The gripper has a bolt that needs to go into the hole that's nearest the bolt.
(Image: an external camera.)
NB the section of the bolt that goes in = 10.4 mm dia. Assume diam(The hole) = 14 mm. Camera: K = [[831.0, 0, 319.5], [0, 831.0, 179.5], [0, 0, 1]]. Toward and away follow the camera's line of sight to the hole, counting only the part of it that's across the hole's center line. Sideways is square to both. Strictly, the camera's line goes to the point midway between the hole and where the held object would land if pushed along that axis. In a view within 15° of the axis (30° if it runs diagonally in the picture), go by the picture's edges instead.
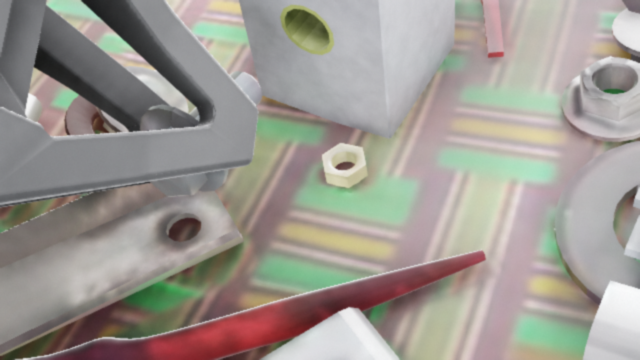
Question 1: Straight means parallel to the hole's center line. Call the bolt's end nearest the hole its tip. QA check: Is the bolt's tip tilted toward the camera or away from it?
The tip is tilted 6° away from the camera.
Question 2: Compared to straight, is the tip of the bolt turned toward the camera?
No
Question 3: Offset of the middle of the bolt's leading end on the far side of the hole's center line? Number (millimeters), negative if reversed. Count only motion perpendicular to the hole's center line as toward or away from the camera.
+5.9
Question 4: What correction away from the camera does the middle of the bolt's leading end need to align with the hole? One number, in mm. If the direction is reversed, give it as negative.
-5.9
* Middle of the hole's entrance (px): [306, 30]
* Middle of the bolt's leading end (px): [248, 85]
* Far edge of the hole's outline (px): [296, 42]
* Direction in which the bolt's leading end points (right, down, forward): [0.51, -0.63, 0.59]
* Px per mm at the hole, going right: 3.8
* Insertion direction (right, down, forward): [0.51, -0.71, 0.49]
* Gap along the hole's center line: 21.2 mm
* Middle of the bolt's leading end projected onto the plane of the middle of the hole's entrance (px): [291, 34]
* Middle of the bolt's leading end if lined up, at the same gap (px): [263, 82]
